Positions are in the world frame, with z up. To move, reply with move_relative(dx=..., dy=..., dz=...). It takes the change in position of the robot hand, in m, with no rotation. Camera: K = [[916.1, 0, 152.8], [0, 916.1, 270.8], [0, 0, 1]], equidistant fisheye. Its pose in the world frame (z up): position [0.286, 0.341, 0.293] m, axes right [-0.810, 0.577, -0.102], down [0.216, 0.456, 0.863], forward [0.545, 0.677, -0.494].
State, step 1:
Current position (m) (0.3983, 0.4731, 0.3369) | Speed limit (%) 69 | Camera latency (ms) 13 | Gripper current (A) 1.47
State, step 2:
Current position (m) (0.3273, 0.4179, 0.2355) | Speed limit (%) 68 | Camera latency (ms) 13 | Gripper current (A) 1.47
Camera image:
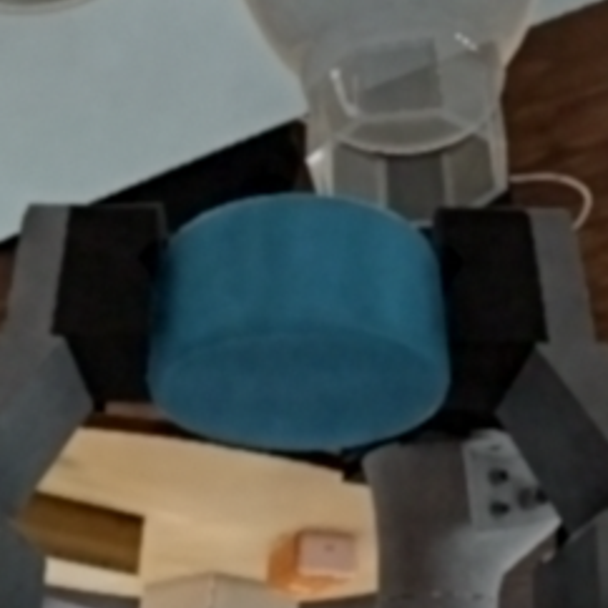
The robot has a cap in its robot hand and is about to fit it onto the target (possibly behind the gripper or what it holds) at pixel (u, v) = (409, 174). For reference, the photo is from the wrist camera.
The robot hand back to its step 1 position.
move_relative(dx=0.0710, dy=0.0552, dz=0.1014)
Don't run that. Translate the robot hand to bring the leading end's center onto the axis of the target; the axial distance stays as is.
move_relative(dx=-0.0102, dy=0.0094, dz=0.0000)
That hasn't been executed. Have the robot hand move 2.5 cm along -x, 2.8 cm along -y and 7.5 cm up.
move_relative(dx=-0.0250, dy=-0.0280, dz=0.0750)
